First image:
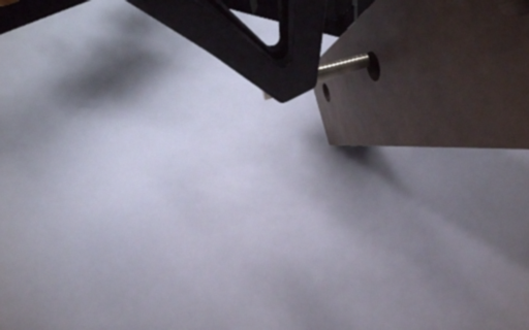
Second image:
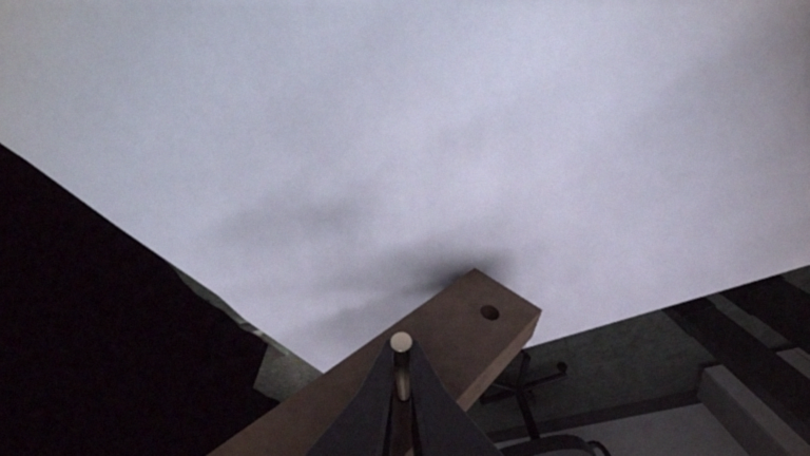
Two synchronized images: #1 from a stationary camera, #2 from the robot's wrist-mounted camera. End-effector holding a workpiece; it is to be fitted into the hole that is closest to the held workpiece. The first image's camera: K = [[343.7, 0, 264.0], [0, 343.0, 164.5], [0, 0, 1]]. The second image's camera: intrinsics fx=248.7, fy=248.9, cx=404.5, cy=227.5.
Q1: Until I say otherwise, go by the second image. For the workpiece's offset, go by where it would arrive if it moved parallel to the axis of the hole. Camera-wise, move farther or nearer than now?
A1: Farther
